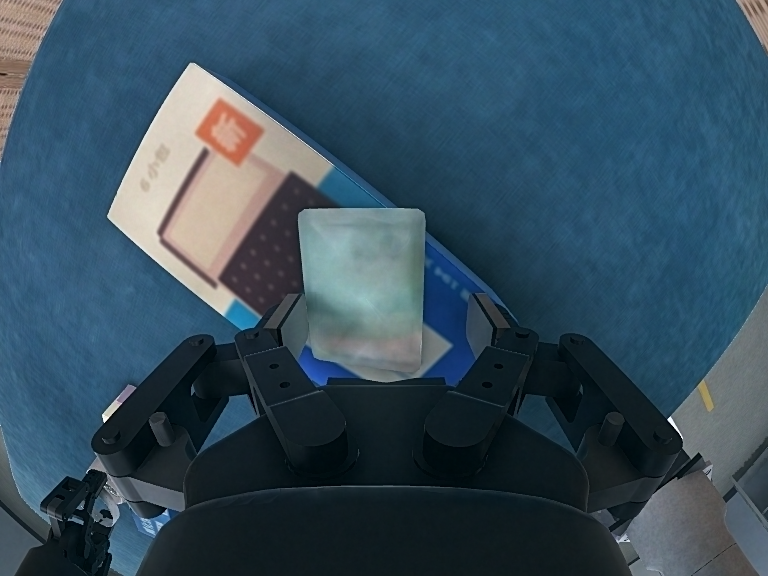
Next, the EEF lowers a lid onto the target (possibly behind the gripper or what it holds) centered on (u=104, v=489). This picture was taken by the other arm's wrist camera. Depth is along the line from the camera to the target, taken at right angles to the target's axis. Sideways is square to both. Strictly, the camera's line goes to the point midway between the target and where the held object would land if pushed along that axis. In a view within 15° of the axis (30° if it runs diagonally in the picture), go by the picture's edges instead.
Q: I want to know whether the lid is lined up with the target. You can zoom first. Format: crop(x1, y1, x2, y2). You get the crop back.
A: crop(40, 450, 140, 550)
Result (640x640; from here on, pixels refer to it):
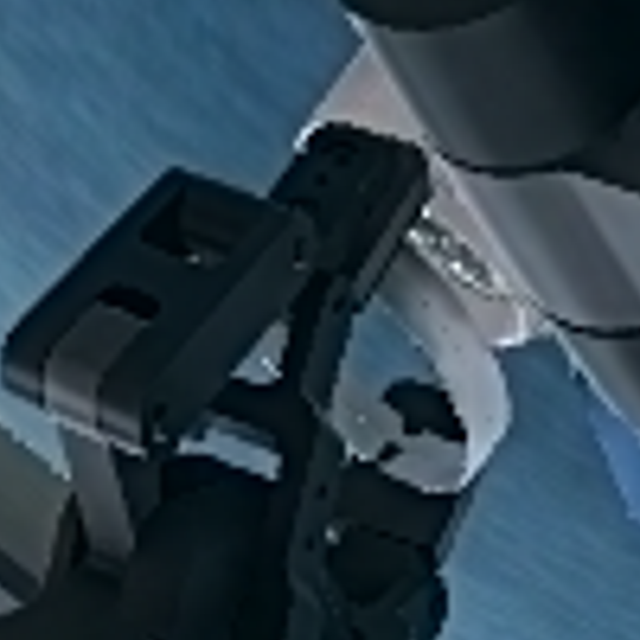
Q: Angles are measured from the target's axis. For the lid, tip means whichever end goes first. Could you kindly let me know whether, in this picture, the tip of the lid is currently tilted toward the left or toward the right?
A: The tip is tilted toward the right.
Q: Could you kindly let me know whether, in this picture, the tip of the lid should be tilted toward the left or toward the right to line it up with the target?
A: The tip should be tilted toward the left.
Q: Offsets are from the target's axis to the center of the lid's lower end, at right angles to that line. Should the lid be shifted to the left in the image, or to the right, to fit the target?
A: It should be shifted to the left.
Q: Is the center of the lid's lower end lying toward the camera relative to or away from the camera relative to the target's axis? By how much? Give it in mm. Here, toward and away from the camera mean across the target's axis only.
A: Hard to tell from this view: somewhere between 13.0 mm toward and 2.0 mm away. A closer look or another angle would help.
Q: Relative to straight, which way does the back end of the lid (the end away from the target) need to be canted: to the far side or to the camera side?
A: Far side
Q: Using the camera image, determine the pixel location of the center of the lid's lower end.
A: [383, 316]
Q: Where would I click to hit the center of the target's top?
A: [410, 253]
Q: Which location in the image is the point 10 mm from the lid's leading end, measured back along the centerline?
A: [351, 346]
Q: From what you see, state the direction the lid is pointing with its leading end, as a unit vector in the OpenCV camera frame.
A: [0.01, -0.12, 0.99]
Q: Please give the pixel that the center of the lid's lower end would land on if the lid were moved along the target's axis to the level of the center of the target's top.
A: [421, 257]
